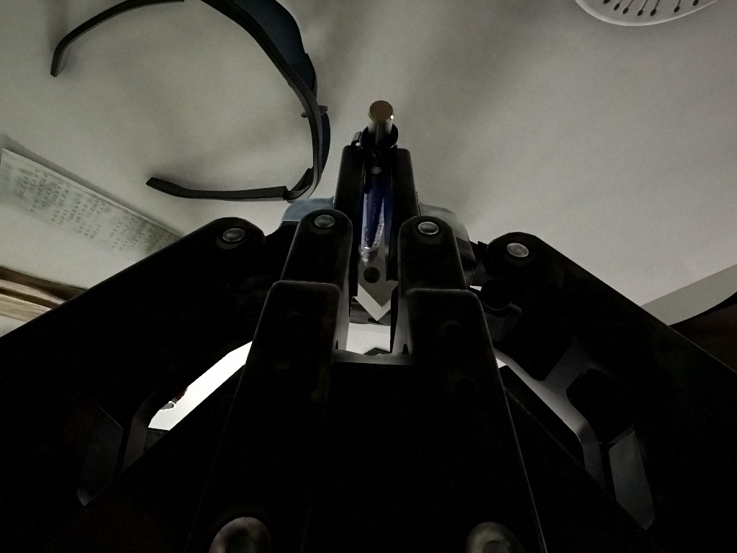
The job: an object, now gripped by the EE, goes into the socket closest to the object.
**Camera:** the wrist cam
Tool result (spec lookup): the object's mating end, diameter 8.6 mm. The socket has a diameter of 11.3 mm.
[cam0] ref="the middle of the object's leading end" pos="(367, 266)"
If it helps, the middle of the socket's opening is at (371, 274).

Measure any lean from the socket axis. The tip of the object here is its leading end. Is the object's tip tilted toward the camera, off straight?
No.

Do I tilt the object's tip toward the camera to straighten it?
Yes.

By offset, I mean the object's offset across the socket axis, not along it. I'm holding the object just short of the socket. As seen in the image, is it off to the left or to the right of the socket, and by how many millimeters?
To the left, 3.7 mm

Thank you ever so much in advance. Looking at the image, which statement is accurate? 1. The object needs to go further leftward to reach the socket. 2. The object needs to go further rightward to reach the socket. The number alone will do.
2

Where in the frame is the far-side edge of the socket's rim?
(372, 267)

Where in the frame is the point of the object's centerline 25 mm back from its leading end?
(368, 254)

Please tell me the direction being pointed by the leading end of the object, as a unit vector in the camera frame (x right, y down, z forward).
[-0.03, 0.24, 0.97]

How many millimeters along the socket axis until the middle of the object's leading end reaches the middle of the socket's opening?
15.7 mm

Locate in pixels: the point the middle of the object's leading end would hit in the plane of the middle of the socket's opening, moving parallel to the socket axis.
(366, 274)
